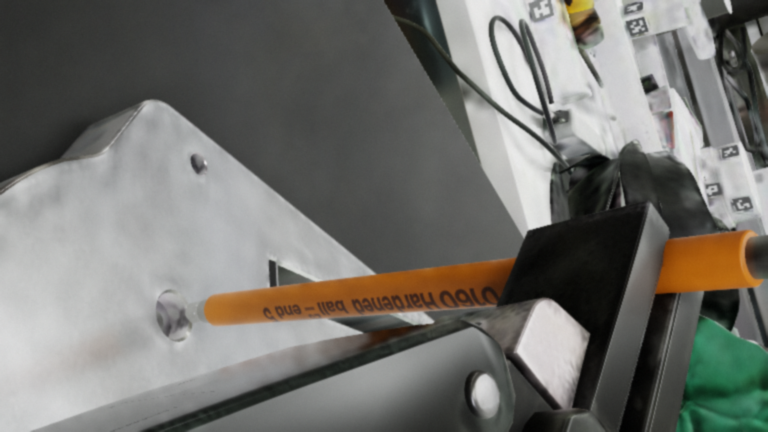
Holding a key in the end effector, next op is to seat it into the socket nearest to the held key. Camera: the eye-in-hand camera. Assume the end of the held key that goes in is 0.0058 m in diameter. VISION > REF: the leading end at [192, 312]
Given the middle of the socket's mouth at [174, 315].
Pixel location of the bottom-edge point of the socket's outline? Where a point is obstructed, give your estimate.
[181, 338]
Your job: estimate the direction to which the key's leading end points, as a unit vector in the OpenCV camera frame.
[-0.68, 0.13, 0.72]
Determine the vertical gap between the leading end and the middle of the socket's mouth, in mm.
5
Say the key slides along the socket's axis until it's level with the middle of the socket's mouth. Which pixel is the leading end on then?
[176, 317]
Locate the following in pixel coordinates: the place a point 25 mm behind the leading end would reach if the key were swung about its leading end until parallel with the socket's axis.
[275, 287]
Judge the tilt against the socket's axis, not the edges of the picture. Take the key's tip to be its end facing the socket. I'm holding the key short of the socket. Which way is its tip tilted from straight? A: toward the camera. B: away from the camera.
B
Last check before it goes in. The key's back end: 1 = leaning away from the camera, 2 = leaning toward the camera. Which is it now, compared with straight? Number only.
2
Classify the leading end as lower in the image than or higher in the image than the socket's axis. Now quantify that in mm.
1 mm lower
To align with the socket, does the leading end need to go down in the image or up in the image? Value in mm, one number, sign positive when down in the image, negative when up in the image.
-1
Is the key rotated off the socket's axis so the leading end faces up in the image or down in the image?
up
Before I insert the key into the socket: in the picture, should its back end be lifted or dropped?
Lifted
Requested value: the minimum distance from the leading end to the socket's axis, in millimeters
1
